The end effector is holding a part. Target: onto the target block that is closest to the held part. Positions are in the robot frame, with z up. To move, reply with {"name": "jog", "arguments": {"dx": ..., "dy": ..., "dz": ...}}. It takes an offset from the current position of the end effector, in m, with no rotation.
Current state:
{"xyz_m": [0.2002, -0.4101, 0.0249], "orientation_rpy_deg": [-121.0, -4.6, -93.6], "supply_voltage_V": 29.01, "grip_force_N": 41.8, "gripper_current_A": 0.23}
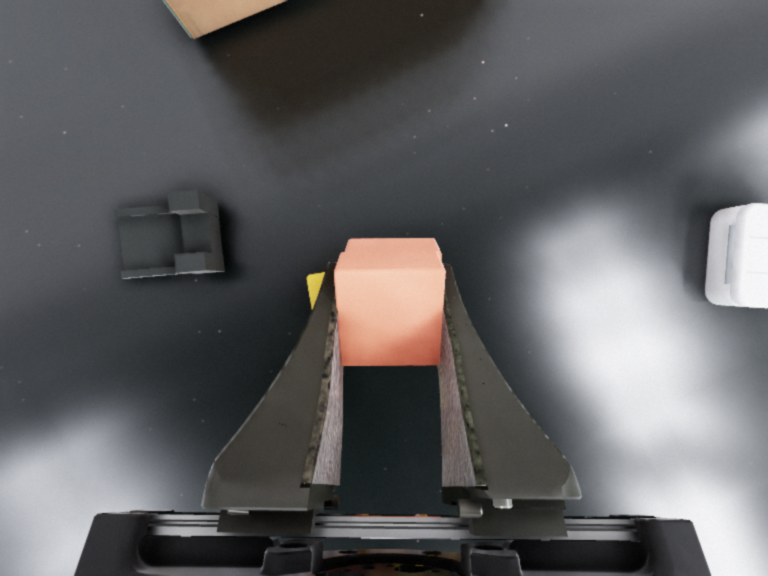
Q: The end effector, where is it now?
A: [0.2002, -0.4101, 0.0249]
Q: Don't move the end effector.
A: {"name": "jog", "arguments": {"dx": 0.0000, "dy": 0.0000, "dz": 0.0000}}
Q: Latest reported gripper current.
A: 0.23 A
